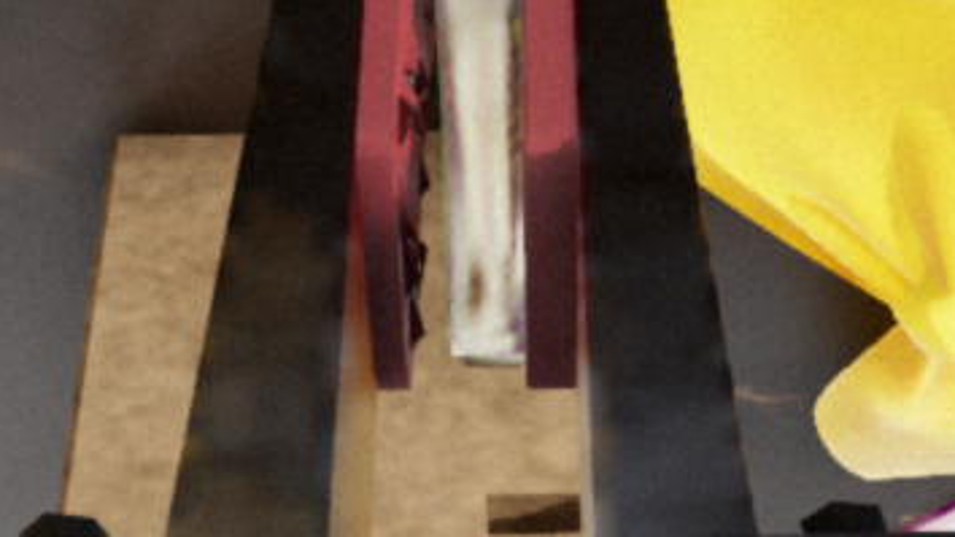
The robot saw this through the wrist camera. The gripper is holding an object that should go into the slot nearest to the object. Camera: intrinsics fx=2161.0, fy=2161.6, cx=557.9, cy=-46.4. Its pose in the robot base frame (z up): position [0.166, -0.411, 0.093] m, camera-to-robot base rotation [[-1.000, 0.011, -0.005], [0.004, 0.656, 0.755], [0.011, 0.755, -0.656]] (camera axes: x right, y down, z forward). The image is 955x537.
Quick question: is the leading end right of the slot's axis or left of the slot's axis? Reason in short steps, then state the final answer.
Leading end at [491, 365], slot at [537, 514]
Gap along the axis ≈ 6.3 mm
Pushed straight in, it lands at [493, 403]
Its miss has a component of 39.5 px left
Scale that way ≈ 12.2 px/mm
Offset = 39.5 / 12.2 = 3.2 mm
Answer: left
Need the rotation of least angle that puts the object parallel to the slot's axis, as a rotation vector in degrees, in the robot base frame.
[-22, 0, 0]
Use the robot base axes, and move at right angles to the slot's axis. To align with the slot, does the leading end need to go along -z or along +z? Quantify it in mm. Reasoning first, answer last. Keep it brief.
Move right ≈ 3.2 mm, along [-1.00, 0.00, -0.04]
Move farther from the camera ≈ -10.1 mm, along [0.04, 0.00, -1.00]
z: 3.2 × -0.04 + -10.1 × -1.0 = 10.0 mm
Answer: +z, 10.0 mm
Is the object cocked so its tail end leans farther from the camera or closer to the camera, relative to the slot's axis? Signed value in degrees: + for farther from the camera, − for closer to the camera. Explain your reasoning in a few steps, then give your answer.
If it were straight, the object would be seen about 30° from end-on
It's seen about 53° from end-on
Its tail end leans 53 - 30 = 23° farther from the camera, so its leading end points closer to the camera
Answer: 23
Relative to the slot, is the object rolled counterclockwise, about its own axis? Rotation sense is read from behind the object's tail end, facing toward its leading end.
no
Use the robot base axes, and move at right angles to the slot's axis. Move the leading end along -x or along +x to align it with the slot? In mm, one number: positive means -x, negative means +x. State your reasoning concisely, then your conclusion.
Move right ≈ 3.2 mm, along [-1.00, 0.00, -0.04]
Move farther from the camera ≈ -10.1 mm, along [0.04, 0.00, -1.00]
x: 3.2 × -1.0 + -10.1 × 0.04 = -3.6 mm
Answer: 3.6
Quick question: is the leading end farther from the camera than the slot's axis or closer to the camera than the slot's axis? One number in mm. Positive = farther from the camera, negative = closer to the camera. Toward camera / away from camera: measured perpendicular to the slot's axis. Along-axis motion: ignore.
10.1
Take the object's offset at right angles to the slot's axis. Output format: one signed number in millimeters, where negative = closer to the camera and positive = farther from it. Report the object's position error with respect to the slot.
10.1
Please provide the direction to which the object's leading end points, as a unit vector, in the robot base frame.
[-0.01, 0.92, 0.38]
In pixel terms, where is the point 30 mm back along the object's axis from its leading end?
[480, 41]
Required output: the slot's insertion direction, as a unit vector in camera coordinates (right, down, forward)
[0.00, 0.66, 0.75]
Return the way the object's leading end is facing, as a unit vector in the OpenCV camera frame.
[0.01, 0.89, 0.45]
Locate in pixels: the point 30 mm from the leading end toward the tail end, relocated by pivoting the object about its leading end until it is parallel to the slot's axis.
[480, 148]
